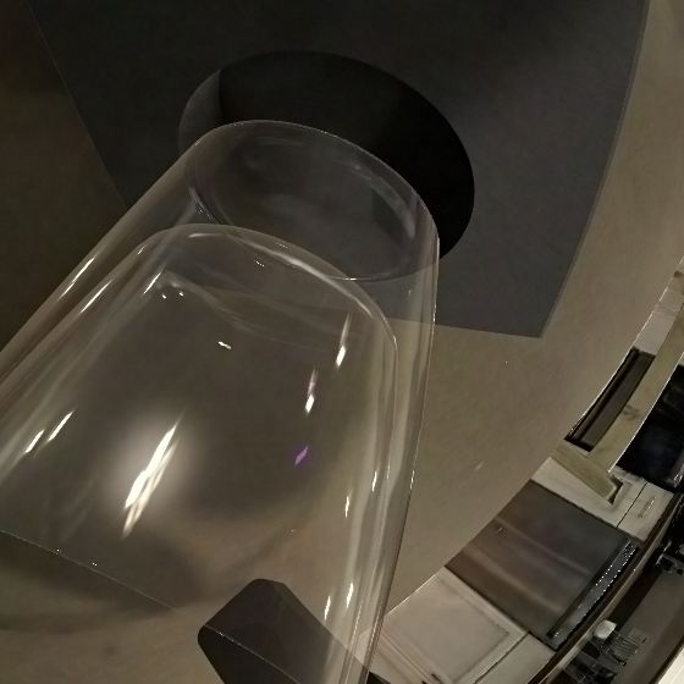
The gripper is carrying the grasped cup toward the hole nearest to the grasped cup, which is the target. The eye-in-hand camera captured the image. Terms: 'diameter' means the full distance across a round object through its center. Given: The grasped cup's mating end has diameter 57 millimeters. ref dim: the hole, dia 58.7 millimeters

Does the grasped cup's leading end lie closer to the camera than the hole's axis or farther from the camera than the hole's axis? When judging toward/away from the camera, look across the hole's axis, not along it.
farther
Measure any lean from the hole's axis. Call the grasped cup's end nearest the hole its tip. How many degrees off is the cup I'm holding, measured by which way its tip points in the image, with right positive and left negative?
3°
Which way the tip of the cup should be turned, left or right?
It should be turned to the left.
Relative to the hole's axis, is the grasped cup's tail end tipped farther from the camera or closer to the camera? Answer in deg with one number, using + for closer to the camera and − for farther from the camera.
-8
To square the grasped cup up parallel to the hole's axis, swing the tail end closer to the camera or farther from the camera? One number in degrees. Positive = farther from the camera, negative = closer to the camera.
-8
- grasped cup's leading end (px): (308, 217)
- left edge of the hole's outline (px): (178, 135)
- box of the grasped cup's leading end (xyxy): [188, 115, 440, 290]
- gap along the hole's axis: 5.3 mm
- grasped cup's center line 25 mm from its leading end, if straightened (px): (264, 329)
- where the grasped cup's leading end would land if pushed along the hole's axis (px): (315, 198)
